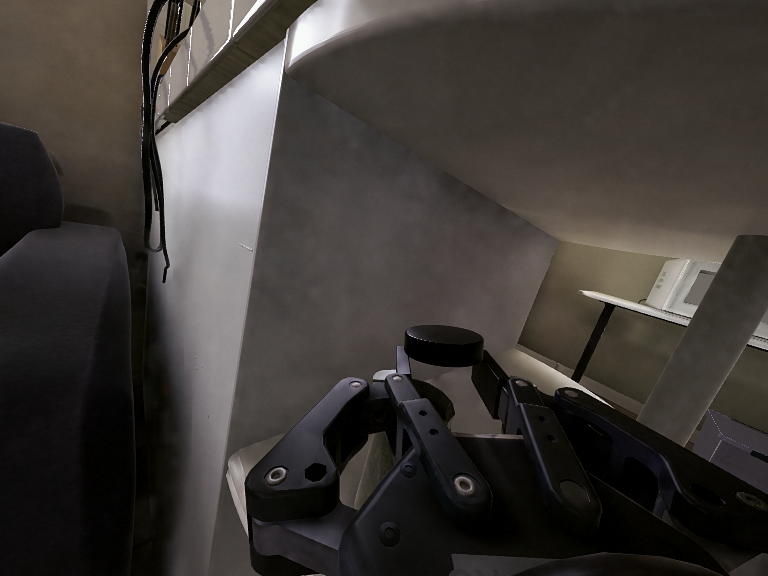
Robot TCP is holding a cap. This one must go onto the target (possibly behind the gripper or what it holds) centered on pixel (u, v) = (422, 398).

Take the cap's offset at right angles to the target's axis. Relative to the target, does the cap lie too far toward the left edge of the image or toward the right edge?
It lies too far toward the right edge.
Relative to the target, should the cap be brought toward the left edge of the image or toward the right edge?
It should be brought toward the left edge.
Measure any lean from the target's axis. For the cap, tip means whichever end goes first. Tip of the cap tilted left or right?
Right
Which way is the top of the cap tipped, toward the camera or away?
away
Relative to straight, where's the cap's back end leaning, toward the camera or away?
It's leaning away from the camera.
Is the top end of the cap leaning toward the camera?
No
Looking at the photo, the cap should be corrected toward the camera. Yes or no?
Yes
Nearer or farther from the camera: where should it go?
nearer
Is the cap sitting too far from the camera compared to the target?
Yes
